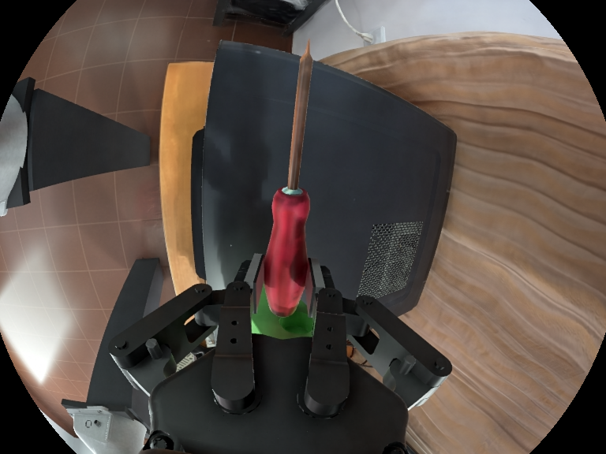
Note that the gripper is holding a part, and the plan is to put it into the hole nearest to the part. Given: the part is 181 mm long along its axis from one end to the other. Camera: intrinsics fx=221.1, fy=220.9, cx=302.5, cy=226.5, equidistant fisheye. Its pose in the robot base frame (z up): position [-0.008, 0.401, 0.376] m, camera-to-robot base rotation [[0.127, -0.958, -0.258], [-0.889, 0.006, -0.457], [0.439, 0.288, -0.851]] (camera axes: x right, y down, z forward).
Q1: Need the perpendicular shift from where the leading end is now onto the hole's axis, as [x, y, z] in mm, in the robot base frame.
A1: [0.0, -8.1, 12.1]

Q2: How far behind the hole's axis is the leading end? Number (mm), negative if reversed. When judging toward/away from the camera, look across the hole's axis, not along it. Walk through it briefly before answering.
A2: Leading end at (282, 310), hole at (297, 322)
Gap along the axis ≈ 4.8 mm
Pushed straight in, it lands at (282, 314)
Its miss has a component of 5.3 px away from the viewer
Scale that way ≈ 0.77 px/mm
Offset = 5.3 / 0.77 = 6.9 mm
Answer: 6.9

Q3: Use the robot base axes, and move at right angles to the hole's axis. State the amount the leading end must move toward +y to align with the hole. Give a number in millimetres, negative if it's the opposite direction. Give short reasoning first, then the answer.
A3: Move to the right ≈ 12.8 mm, along [0.00, -0.88, 0.47]
Move away from the viewer ≈ -6.9 mm, along [0.00, -0.47, -0.88]
y: 12.8 × -0.88 + -6.9 × -0.47 = -8.0 mm
Answer: -8.0

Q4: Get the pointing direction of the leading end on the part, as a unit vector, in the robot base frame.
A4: [-0.97, -0.12, -0.21]

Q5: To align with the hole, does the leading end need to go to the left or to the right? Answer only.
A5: right

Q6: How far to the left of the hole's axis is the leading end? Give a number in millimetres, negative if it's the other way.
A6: 12.8

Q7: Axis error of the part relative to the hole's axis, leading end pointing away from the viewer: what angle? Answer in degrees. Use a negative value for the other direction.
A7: 14

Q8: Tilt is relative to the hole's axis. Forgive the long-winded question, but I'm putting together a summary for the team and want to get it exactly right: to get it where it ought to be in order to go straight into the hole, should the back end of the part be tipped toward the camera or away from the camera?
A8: Away
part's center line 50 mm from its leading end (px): (286, 261)
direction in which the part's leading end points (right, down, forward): [-0.11, 0.87, 0.48]
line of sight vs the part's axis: 39°
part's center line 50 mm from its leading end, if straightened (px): (288, 253)
